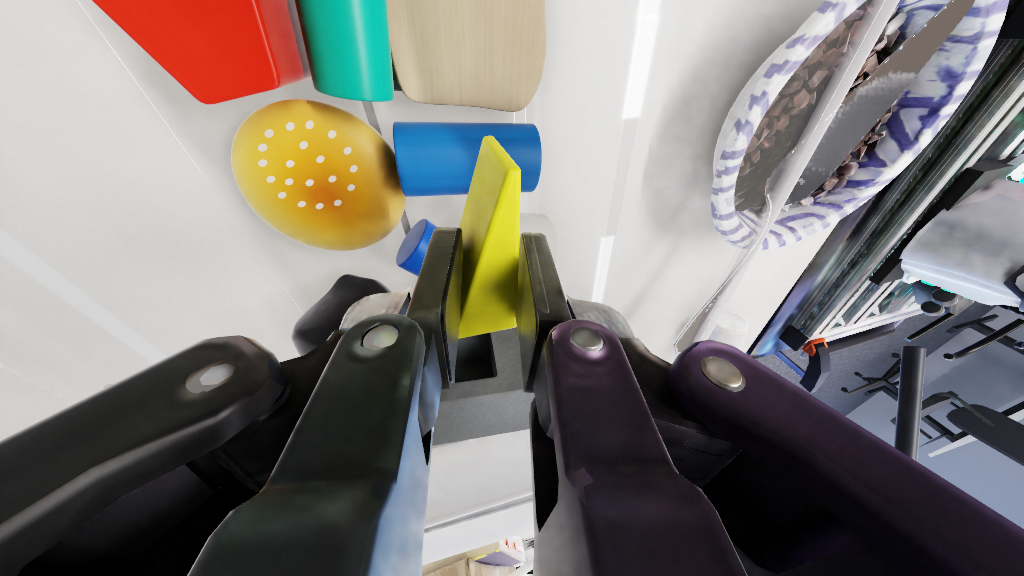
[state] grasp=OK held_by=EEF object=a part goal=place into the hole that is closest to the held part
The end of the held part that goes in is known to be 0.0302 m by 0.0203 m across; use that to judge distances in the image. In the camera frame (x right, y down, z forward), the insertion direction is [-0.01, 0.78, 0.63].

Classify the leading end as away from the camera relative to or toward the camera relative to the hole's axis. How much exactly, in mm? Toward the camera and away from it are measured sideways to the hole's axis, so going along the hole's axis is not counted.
Toward, 18.5 mm

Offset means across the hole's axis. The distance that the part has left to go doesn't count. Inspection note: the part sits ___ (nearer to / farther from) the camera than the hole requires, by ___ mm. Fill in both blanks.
Nearer to, 18.5 mm

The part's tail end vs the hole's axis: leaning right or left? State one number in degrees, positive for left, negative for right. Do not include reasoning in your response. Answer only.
1.7

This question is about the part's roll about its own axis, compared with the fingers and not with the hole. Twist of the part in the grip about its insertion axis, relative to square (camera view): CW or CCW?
CCW

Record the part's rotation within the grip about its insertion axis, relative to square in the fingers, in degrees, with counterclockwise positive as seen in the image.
+10.6°

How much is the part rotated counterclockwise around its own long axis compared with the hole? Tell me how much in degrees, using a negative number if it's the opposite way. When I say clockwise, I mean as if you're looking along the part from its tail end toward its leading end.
3.9
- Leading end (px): (477, 301)
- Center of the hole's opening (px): (471, 352)
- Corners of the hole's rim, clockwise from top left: (448, 331), (489, 326), (497, 376), (449, 383)
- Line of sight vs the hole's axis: 39.1°
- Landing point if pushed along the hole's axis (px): (484, 384)
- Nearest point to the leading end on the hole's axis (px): (461, 270)
